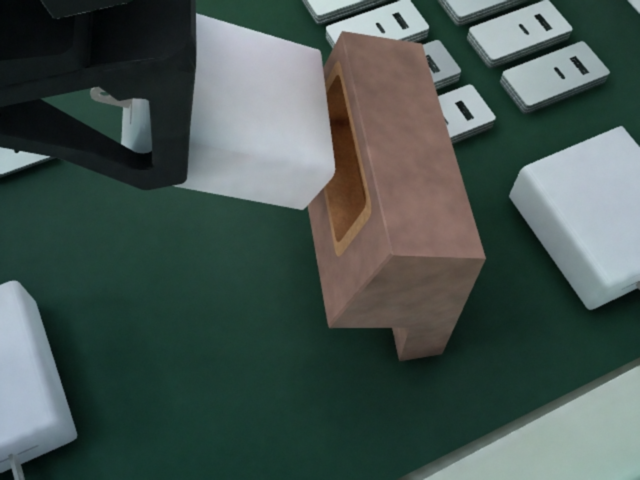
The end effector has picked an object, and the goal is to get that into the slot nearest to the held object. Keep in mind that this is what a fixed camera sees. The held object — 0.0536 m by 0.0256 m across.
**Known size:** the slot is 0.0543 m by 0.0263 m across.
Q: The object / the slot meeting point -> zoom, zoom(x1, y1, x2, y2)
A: zoom(100, 0, 450, 350)
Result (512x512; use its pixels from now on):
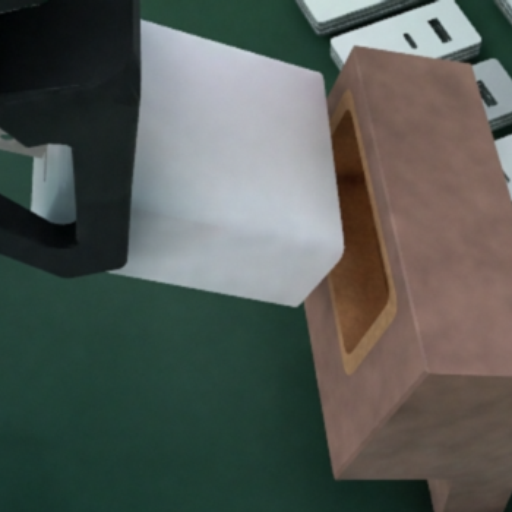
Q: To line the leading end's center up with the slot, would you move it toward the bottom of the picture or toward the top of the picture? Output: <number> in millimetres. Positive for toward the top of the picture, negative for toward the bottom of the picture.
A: -8.8
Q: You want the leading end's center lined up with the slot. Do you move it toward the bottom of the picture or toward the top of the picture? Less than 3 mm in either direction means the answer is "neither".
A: Down
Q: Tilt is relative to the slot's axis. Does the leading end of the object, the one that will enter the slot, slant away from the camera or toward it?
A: away
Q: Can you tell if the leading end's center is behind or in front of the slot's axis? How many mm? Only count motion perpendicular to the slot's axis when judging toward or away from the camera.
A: 8.8 mm behind
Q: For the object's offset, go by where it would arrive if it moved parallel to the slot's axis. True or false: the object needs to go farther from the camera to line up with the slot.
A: False
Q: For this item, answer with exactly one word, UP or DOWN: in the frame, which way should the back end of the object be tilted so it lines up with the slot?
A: DOWN
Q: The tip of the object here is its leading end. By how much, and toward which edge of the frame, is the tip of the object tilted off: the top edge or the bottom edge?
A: 7° toward the bottom edge
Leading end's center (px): (308, 188)
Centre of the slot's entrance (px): (347, 230)
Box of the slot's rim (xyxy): [311, 103, 391, 359]
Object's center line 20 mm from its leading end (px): (230, 169)
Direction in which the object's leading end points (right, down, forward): [0.88, 0.15, 0.44]
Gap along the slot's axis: 7.4 mm
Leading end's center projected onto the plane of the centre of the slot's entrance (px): (337, 191)
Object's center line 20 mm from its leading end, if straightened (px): (227, 180)
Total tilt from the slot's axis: 8 degrees
